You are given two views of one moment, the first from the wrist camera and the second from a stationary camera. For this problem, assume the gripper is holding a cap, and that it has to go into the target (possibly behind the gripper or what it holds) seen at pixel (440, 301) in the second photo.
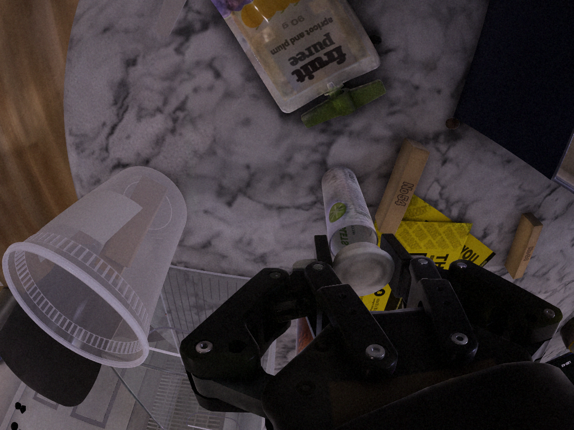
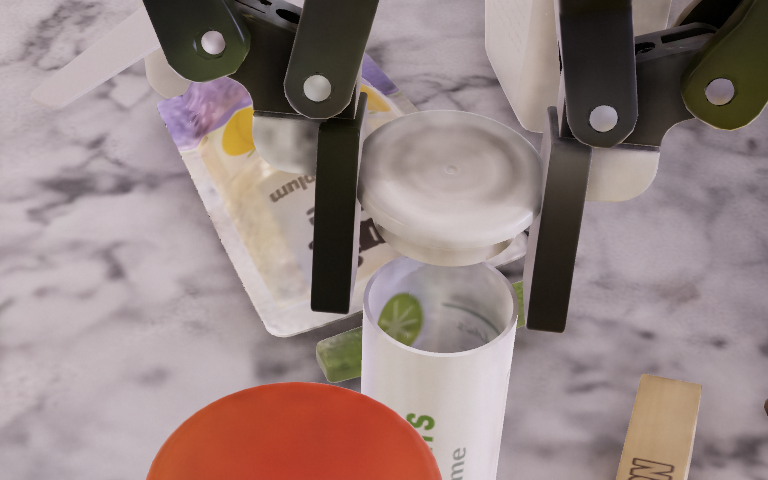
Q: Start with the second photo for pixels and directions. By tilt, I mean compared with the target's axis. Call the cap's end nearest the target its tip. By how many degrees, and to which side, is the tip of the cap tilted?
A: 2° to the left
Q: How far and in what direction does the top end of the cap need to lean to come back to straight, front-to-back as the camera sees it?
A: 4° away from the camera
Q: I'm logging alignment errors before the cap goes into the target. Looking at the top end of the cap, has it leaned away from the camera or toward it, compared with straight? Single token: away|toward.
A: toward
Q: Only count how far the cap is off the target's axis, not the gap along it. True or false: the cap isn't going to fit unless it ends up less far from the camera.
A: True
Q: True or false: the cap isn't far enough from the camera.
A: False
